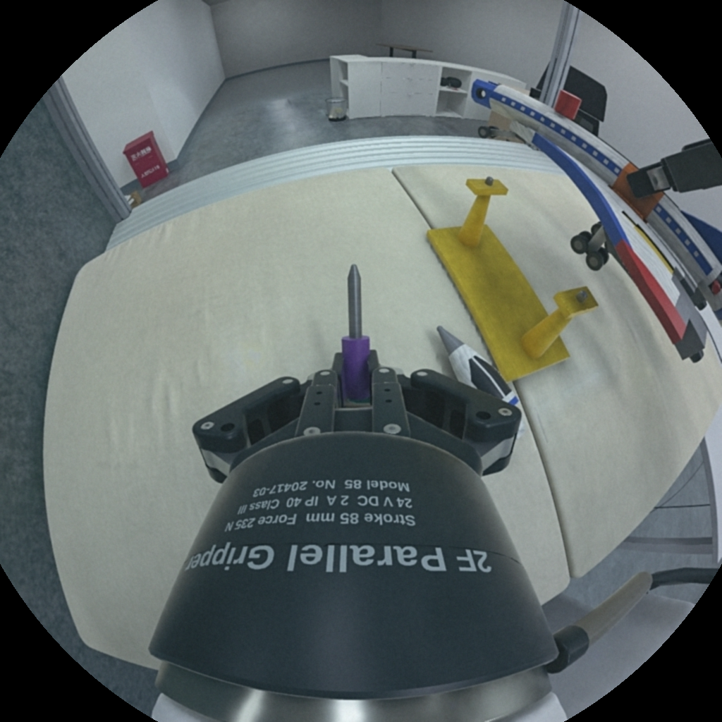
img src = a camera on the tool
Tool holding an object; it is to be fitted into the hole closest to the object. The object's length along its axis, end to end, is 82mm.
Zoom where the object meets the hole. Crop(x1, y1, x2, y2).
crop(260, 310, 410, 460)
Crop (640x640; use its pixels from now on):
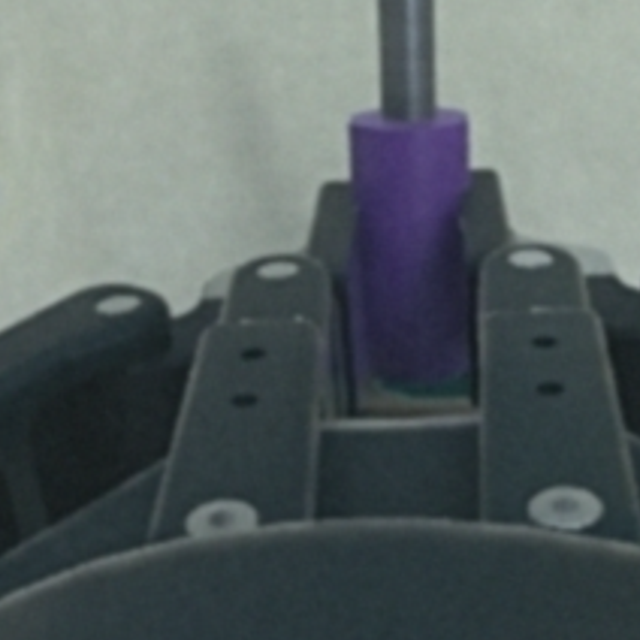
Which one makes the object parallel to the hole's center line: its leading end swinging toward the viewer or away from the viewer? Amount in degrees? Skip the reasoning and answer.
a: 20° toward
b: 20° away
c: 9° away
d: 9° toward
d
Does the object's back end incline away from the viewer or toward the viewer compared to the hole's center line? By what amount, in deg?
9° toward
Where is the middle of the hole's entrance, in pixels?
(440, 382)
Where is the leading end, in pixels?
(415, 362)
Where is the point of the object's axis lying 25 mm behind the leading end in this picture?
(411, 203)
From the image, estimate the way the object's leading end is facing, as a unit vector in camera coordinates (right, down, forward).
[0.02, 0.96, 0.27]
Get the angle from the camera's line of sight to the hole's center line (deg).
76
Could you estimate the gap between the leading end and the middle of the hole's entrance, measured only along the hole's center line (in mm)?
3
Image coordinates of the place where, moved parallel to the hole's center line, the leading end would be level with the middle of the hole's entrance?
(415, 382)
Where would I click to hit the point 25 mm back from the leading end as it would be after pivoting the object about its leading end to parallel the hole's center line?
(415, 198)
